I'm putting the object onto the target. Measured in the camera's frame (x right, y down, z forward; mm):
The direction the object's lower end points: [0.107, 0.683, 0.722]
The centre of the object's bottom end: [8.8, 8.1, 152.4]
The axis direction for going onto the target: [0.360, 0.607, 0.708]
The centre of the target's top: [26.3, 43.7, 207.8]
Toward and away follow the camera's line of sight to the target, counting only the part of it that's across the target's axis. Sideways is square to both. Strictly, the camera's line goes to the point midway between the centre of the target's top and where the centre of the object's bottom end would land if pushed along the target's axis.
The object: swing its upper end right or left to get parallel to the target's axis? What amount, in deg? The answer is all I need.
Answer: Left, 15 degrees
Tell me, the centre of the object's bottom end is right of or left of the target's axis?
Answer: Right
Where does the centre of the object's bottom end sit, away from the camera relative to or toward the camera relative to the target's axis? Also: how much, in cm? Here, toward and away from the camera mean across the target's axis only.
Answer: Toward, 1.11 cm
